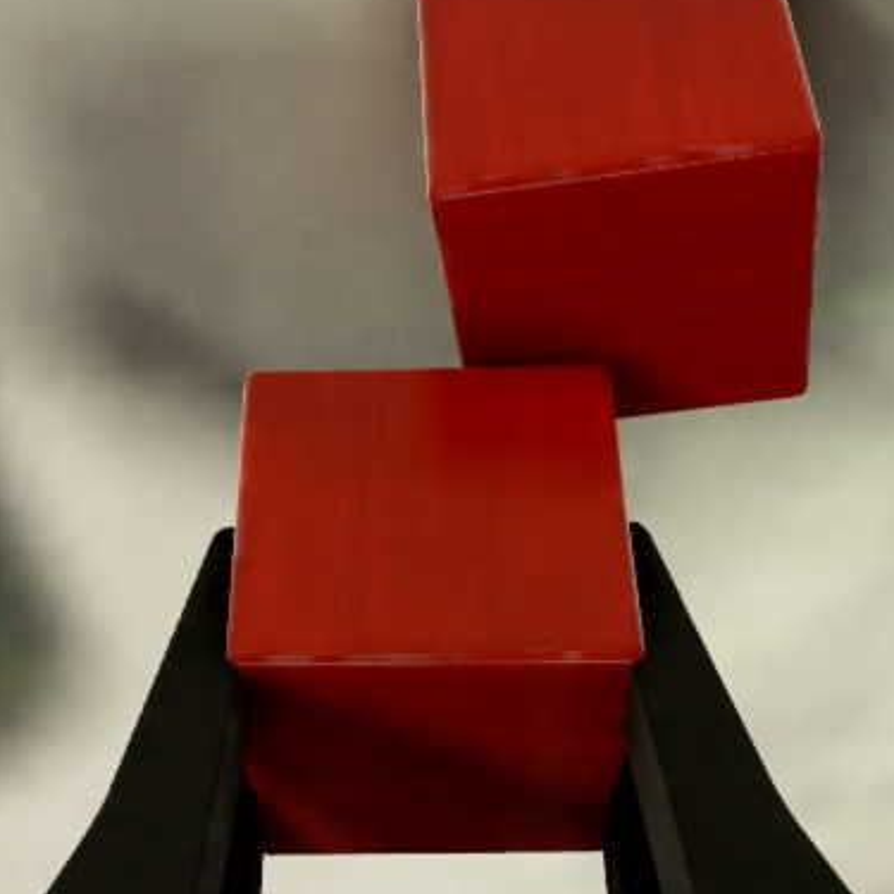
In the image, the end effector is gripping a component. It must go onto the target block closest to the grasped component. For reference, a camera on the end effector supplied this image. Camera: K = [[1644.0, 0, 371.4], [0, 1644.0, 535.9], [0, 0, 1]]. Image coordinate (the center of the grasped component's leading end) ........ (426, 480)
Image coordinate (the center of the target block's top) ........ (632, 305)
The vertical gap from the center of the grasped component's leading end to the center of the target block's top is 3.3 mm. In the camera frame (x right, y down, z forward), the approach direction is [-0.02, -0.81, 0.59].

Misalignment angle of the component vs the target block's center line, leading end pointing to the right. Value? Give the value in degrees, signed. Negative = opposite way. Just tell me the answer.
1
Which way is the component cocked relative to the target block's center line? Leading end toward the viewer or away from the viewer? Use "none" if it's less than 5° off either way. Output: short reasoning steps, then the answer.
If it were straight, the component would be seen about 52° from end-on
It's seen about 49° from end-on
Its tail end leans 52 - 49 = 3° toward the viewer, so its leading end points away from the viewer
Final answer: none
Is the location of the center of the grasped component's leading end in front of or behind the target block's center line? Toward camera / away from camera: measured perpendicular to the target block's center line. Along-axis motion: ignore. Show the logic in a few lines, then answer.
Leading end at (426, 480), target block at (632, 305)
Gap along the axis ≈ 3.3 mm
Pushed straight on, it lands at (425, 453)
Its miss has a component of 125.2 px away from the viewer
Scale that way ≈ 7.3 px/mm
Offset = 125.2 / 7.3 = 17.2 mm
Final answer: Behind
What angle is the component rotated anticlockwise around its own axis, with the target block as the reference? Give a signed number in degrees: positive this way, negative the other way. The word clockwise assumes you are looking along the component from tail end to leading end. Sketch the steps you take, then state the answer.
Across its leading end, its midline runs from (258, 483) to (595, 478)
Matched to the target block, that would run from (262, 499) to (595, 461)
So it's rolled about 9° clockwise
Final answer: -9
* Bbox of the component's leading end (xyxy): [244, 358, 610, 584]
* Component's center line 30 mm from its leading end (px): (433, 757)
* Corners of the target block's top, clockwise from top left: (424, 193), (827, 134), (811, 401), (474, 443)
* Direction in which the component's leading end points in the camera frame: [0.00, -0.78, 0.63]
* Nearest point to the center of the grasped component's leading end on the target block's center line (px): (637, 334)
